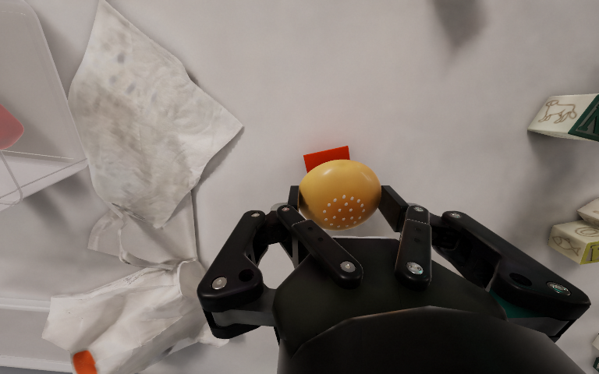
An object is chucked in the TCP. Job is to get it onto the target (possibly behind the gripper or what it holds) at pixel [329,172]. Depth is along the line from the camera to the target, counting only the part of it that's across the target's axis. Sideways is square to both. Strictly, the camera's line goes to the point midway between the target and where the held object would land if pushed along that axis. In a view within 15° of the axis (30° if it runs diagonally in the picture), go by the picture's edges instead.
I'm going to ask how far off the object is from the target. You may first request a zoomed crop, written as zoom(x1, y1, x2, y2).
zoom(300, 110, 470, 280)
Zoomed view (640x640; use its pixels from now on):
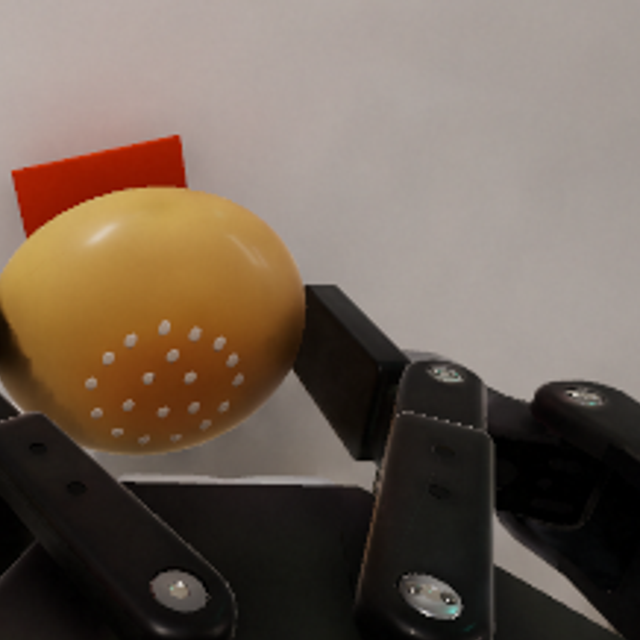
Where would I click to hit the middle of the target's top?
(109, 236)
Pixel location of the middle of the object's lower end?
(141, 327)
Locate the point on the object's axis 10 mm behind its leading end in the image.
(148, 353)
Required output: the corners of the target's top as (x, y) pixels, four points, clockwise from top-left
(9, 170), (182, 132), (203, 297), (44, 327)
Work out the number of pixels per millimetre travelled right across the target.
4.3
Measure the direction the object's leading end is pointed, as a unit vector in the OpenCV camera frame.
[0.01, -0.56, 0.83]
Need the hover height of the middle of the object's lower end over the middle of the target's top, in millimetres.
8.1 mm
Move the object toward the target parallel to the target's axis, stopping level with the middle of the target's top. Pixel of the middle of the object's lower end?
(137, 312)
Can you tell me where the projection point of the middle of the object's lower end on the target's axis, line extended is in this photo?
(112, 247)
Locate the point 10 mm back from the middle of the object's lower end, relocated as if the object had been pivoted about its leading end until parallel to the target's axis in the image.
(148, 346)
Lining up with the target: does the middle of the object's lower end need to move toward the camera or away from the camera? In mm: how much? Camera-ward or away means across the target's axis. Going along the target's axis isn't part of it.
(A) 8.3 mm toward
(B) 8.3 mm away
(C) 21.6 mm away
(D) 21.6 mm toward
D
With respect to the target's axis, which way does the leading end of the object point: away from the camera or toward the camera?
Toward
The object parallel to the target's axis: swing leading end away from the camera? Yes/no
Yes
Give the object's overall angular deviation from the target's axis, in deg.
11°
